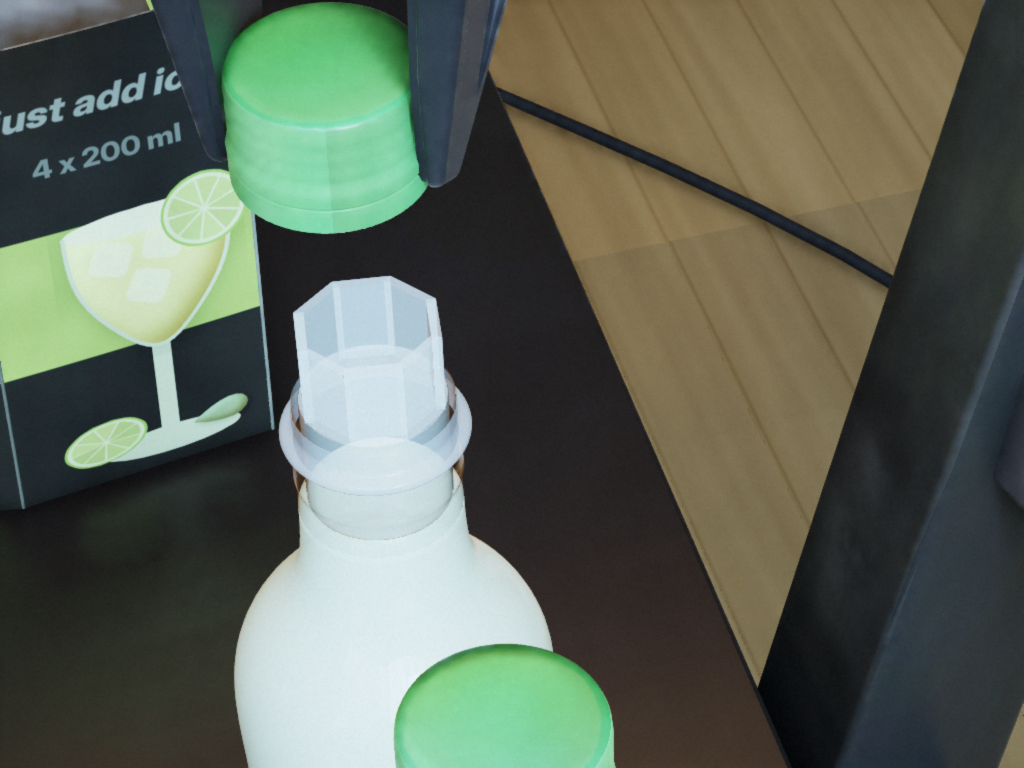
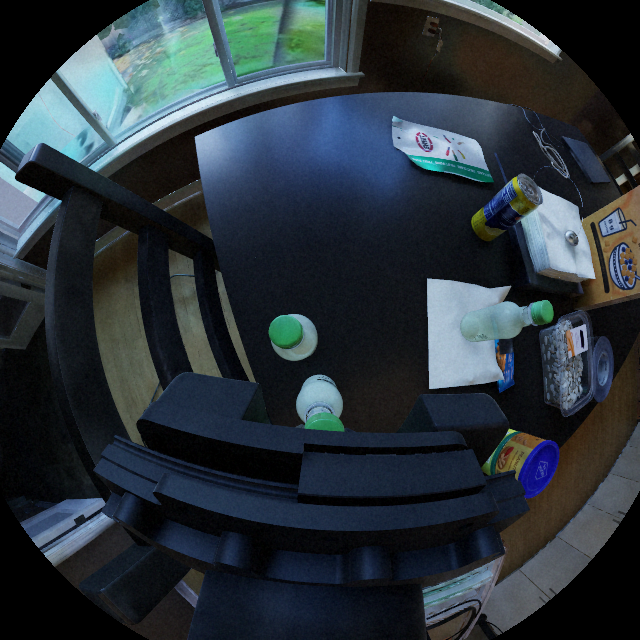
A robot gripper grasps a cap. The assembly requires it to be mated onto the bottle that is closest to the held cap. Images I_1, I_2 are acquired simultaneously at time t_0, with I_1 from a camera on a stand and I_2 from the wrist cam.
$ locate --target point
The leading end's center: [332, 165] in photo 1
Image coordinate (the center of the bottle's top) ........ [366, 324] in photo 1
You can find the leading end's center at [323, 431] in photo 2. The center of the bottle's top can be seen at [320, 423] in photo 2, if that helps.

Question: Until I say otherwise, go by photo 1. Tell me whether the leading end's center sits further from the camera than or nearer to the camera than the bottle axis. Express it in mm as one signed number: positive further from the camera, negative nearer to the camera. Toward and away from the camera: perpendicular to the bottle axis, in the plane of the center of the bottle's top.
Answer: -3
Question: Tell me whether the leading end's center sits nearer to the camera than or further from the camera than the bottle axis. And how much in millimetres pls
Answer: Nearer, 3 mm
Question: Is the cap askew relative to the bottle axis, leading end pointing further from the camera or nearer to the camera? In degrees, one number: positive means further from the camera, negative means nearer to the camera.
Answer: +3
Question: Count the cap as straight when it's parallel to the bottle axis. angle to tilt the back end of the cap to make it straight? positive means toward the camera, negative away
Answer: -3°
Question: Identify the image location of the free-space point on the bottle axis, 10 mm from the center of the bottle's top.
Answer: [362, 267]
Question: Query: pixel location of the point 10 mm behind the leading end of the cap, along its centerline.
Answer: [327, 103]
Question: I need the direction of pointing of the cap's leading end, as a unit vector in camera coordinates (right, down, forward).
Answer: [0.02, 0.70, 0.71]
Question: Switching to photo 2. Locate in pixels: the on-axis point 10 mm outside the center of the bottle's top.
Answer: [320, 427]
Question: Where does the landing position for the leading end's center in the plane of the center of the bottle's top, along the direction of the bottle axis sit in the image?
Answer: [322, 419]
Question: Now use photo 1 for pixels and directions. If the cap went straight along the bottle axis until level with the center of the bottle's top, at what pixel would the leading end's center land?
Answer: [347, 340]
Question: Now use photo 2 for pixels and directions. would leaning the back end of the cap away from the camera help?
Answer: yes
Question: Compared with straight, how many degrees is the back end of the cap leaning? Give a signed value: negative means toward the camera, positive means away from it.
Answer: -3°
